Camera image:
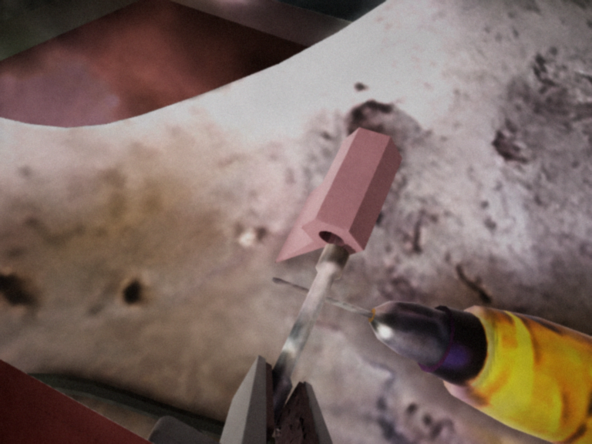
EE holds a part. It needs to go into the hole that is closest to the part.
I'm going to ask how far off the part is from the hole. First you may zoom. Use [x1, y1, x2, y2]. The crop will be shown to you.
[270, 210, 400, 340]
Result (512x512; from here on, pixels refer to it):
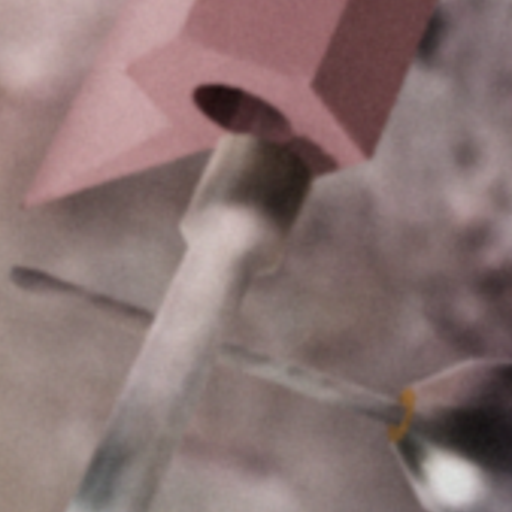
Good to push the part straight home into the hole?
No. Shift the part 4.7 mm to the left and 3.1 mm nearer to the camera. Then guide it straight in.
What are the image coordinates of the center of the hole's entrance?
(242, 114)
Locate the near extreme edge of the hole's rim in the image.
(251, 93)
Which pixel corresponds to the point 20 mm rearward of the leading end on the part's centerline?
(197, 313)
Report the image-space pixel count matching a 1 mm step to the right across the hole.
8.7
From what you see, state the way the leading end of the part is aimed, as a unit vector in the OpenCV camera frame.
[0.42, -0.81, 0.41]
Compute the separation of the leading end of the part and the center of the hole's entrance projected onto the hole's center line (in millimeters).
2.9
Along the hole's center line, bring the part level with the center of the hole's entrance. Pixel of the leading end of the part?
(275, 140)
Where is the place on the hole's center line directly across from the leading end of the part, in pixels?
(232, 135)
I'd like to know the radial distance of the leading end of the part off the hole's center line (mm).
5.7
